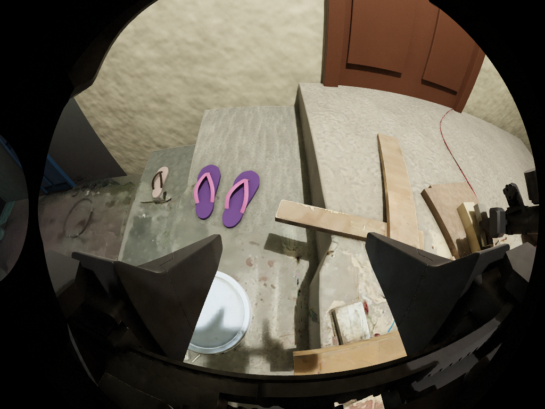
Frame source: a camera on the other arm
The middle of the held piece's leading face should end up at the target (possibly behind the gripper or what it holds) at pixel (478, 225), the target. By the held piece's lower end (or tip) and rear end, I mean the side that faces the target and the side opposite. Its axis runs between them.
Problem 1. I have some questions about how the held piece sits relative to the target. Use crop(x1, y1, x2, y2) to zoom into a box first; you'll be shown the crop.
crop(440, 180, 540, 280)
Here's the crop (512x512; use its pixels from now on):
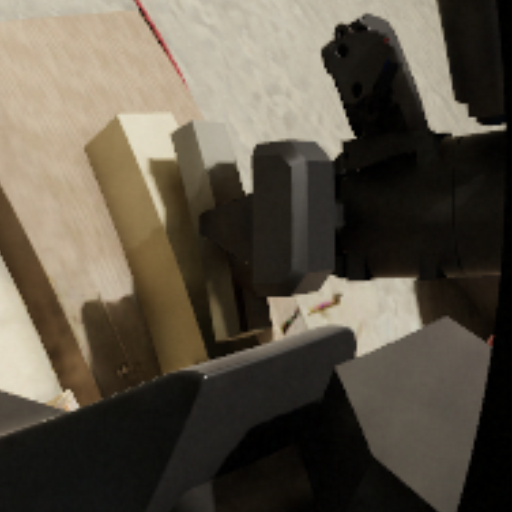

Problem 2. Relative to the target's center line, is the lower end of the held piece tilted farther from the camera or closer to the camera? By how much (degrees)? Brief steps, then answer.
If it were straight, the held piece would be seen about 60° from end-on
It's seen about 62° from end-on
Its rear end leans 62 - 60 = 2° farther from the camera, so its lower end points closer to the camera
=> Closer, 2°

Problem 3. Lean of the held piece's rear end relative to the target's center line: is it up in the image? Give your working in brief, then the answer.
Lower end at [212, 234]
10 mm back along its center line: [225, 228]
If it were straight, that would be at [224, 225]
The difference has a component of 3.3 px down in the image
At about 1.88 px/mm, that's 3.3 / 1.88 = 1.8 mm
Its rear end leans asin(1.8 / 10) = 10° that way, so its lower end points up in the image
=> No

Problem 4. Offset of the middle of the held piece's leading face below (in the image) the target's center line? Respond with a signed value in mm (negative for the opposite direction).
6.1

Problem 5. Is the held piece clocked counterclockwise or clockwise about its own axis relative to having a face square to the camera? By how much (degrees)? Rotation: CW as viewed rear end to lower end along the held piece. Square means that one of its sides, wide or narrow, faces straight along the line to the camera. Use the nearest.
Clockwise, 9°

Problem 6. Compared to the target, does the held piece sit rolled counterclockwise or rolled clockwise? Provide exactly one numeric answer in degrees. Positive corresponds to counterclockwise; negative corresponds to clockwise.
-1

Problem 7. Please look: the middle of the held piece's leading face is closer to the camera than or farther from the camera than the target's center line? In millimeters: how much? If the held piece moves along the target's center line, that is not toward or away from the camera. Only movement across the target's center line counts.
Can't tell exactly from this view: somewhere between 14.0 mm closer and 0.0 mm. A closer look or another angle would help.

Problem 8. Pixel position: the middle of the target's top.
[195, 233]

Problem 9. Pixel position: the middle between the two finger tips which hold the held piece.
[218, 225]

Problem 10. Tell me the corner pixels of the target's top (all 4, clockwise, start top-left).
[116, 112], [172, 111], [264, 357], [212, 375]

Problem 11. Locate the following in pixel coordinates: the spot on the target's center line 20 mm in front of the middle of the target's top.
[219, 214]

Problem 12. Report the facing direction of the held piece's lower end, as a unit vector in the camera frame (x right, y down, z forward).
[-0.01, 0.40, 0.92]

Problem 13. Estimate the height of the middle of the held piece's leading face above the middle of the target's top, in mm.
13.6 mm

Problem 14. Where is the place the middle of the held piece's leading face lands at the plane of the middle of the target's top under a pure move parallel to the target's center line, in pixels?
[195, 247]

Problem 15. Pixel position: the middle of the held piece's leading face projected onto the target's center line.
[211, 221]
